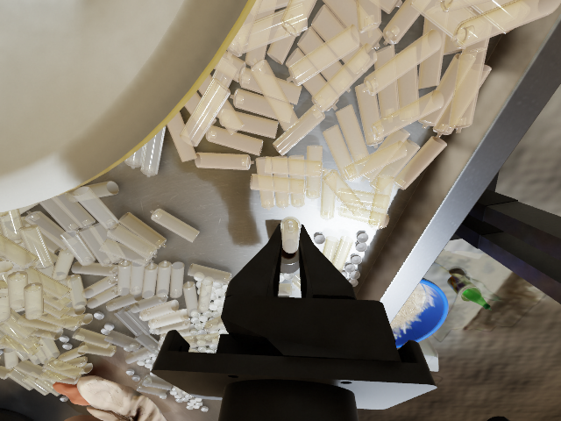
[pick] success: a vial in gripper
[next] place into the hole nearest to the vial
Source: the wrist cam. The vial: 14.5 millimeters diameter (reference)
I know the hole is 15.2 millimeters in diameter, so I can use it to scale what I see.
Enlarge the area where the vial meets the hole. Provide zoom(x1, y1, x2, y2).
zoom(220, 190, 330, 300)
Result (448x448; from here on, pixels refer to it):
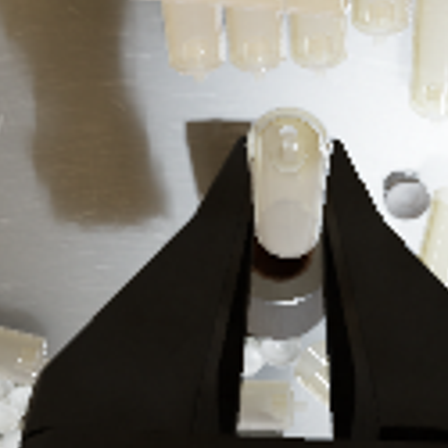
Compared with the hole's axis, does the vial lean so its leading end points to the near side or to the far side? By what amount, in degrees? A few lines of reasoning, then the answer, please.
If it were straight, the vial would be seen about 32° from end-on
It's seen about 17° from end-on
Its back end leans 32 - 17 = 15° to the near side, so its leading end points to the far side
Answer: far side, 15°
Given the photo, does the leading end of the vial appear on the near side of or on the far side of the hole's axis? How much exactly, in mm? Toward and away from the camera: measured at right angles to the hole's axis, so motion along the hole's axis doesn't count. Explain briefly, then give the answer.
Leading end at x=287, y=225, hole at x=279, y=250
Gap along the axis ≈ 22.3 mm
Pushed straight in, it lands at x=286, y=275
Its miss has a component of 24.3 px to the near side
Scale that way ≈ 3.63 px/mm
Offset = 24.3 / 3.63 = 6.7 mm
Answer: near side, 6.7 mm
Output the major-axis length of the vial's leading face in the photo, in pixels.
65 px
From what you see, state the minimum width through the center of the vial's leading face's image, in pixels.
62 px
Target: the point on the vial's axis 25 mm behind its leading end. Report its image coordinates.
x=288, y=189
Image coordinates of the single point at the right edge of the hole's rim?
x=309, y=252
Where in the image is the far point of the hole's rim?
x=279, y=224
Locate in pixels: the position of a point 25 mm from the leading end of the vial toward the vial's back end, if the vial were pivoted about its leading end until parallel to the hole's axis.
x=290, y=158
